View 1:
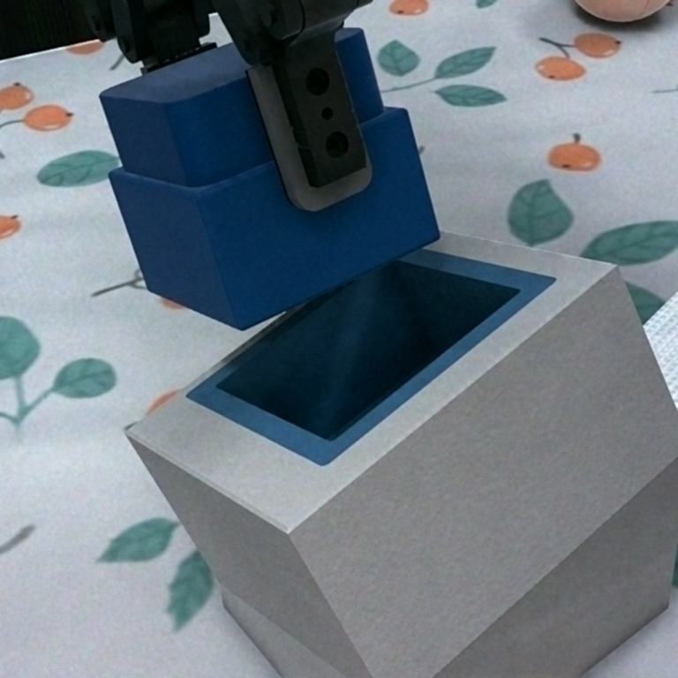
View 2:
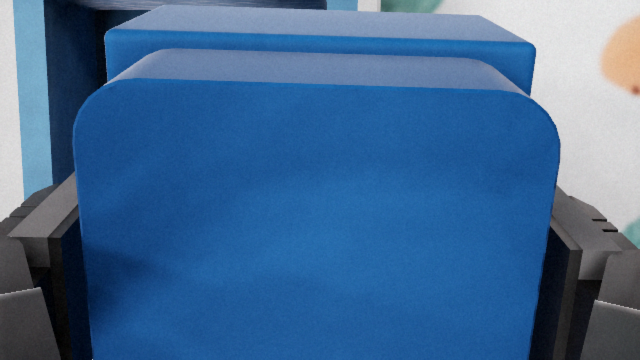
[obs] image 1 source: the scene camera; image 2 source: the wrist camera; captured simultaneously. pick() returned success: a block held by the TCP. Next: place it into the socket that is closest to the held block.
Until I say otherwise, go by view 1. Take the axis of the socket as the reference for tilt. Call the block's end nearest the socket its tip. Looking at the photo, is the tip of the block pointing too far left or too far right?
It's pointing too far left.
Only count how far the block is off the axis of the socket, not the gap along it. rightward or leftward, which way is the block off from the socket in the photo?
leftward
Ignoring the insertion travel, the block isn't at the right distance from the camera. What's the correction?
Bring it closer to the camera.
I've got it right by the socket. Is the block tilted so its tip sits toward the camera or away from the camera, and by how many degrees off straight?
Tip toward the camera, 4.1°
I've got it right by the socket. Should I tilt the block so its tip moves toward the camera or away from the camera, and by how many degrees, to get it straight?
Tip away from the camera, 4.1°
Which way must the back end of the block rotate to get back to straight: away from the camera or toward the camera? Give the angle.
Toward the camera, 4.1°
